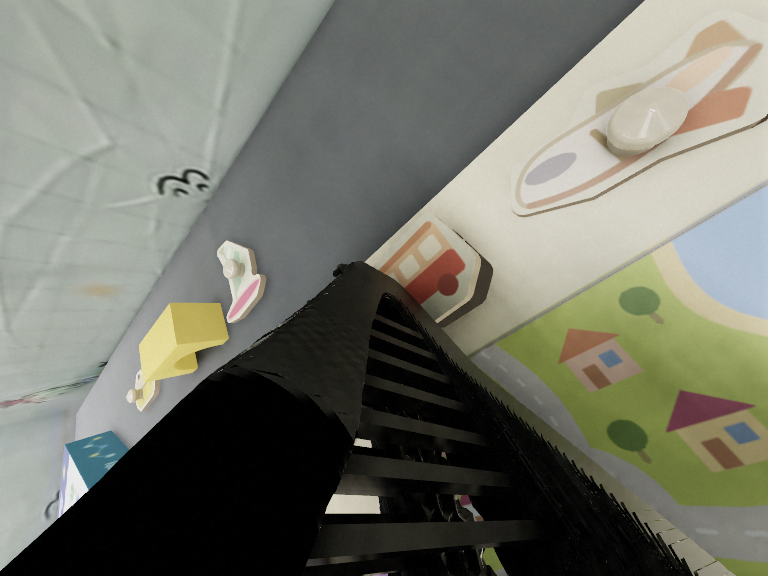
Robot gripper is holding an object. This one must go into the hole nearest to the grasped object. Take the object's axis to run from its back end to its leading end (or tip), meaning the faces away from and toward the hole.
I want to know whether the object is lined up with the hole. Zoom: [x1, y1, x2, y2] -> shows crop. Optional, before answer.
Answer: [260, 160, 540, 440]
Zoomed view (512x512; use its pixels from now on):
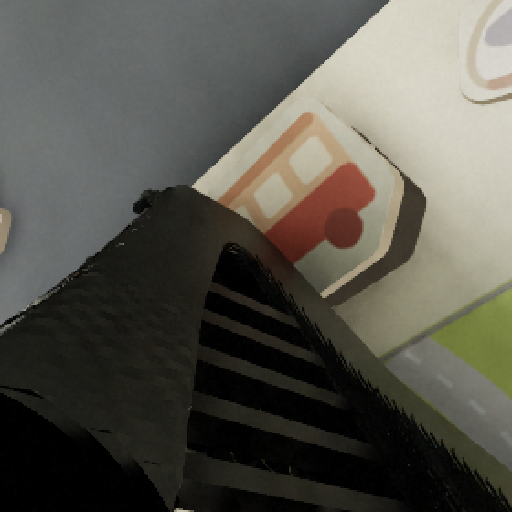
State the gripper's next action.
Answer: Swing the object's back end 9 deg toward the viewer, pivoting on its leading end. Then guide it straight in.
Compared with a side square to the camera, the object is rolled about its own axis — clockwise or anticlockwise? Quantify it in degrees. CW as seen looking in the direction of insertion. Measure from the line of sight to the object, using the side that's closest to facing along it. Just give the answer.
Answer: 35 deg anticlockwise
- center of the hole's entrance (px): [265, 268]
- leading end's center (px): [237, 267]
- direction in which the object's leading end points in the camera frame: [0.64, 0.07, 0.76]
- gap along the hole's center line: 11 mm
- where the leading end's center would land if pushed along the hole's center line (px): [263, 267]
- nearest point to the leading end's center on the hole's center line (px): [240, 268]
